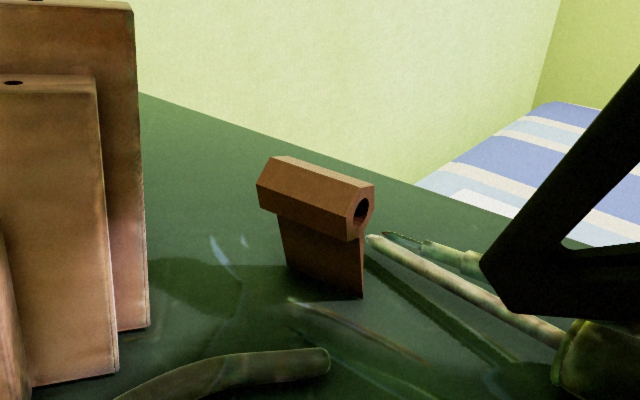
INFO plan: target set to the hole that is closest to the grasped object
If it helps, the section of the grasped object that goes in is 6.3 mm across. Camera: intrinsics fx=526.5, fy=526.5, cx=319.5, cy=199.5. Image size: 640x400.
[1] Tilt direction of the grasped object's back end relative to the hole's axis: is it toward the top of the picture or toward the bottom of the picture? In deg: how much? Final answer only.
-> Up, 0.9°
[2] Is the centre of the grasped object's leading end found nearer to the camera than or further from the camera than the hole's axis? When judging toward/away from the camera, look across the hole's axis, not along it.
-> Nearer
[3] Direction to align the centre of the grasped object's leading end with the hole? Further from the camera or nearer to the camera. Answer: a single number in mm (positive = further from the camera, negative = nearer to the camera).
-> 4.3
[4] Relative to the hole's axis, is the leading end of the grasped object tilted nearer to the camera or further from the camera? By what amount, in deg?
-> Further, 1.5°
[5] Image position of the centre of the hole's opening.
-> (361, 213)
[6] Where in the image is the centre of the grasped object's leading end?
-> (382, 232)
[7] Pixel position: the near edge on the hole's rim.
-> (355, 210)
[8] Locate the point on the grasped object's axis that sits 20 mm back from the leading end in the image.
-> (453, 257)
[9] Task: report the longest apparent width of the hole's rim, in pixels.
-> 32 px
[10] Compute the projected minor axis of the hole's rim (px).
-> 12 px
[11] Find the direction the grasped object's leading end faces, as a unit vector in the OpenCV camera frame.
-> [-0.83, -0.29, 0.48]
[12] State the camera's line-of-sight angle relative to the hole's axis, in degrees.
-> 67.5°
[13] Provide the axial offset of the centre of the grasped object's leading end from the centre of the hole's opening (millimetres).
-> 9.5 mm
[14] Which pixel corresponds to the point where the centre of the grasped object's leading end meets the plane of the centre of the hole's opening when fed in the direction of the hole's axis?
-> (351, 221)
